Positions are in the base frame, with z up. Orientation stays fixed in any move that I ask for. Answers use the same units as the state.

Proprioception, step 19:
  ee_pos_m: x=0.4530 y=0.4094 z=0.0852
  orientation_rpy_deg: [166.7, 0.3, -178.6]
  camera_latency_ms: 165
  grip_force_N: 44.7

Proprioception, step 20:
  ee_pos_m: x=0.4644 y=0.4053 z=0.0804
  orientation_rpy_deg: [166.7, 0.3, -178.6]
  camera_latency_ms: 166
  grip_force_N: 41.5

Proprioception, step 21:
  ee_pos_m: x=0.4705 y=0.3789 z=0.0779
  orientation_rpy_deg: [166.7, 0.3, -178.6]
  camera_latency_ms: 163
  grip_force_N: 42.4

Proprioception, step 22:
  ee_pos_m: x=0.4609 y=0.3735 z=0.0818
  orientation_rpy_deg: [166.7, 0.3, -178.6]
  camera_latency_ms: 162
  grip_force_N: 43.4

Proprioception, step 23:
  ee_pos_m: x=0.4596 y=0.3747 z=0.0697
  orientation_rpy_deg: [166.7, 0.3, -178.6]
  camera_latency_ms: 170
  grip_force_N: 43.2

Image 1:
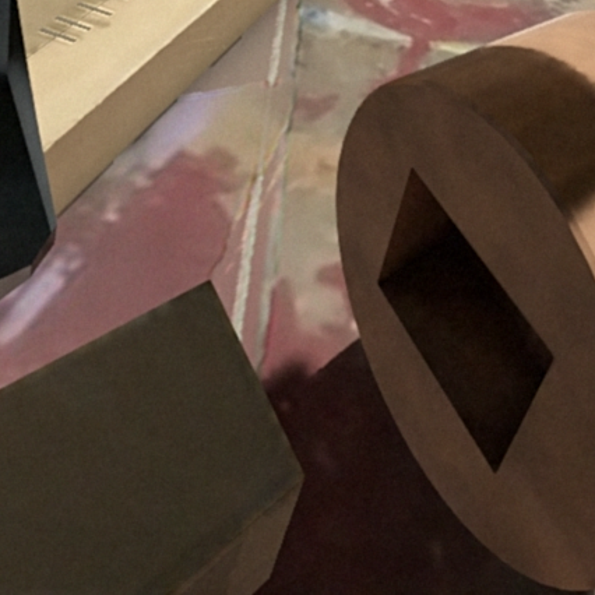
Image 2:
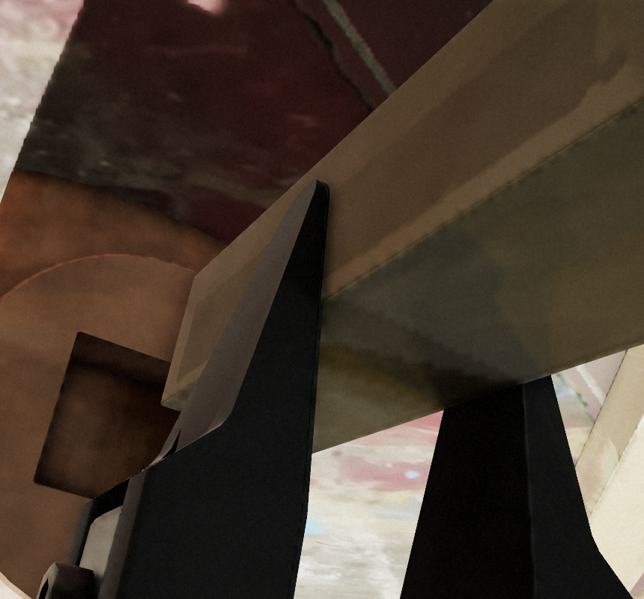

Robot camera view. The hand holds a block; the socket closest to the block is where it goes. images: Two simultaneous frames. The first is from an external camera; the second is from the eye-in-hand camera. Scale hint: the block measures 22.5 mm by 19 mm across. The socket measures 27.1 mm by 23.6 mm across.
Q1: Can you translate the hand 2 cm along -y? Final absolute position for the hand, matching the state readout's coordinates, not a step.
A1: x=0.4596 y=0.3547 z=0.0697
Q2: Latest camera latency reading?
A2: 170 ms
